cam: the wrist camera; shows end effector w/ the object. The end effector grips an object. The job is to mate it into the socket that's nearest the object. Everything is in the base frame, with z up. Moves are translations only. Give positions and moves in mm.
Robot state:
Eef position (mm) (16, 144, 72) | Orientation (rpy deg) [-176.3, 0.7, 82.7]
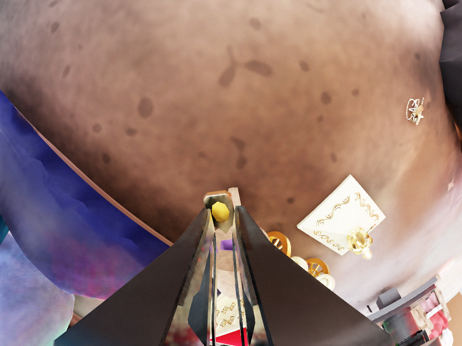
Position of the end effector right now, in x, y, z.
(16, 144, 72)
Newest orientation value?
[-176.3, 0.7, 82.7]
